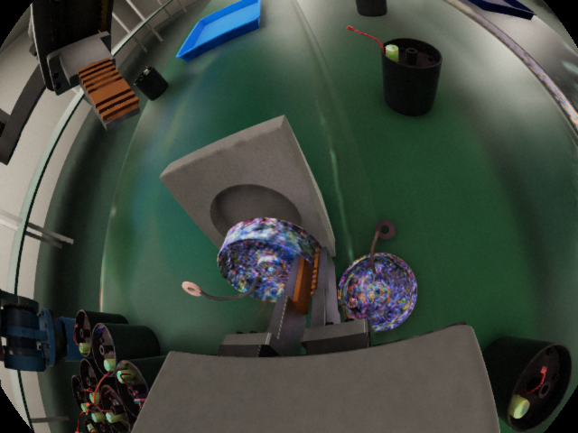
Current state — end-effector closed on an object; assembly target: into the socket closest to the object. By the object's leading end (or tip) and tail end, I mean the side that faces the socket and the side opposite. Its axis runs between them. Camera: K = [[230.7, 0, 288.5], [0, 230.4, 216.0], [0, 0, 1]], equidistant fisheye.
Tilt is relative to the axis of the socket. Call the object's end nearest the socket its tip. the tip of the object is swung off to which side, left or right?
right
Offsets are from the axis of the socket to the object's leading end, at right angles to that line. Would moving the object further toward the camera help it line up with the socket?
No
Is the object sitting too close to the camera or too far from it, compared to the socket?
Too close
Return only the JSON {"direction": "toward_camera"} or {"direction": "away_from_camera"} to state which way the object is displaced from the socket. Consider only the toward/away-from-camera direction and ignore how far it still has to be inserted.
{"direction": "toward_camera"}
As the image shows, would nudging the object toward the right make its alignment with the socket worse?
Yes
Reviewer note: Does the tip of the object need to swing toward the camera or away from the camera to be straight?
The tip needs to swing 4° toward the camera.
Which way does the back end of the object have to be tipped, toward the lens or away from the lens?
Away from the lens
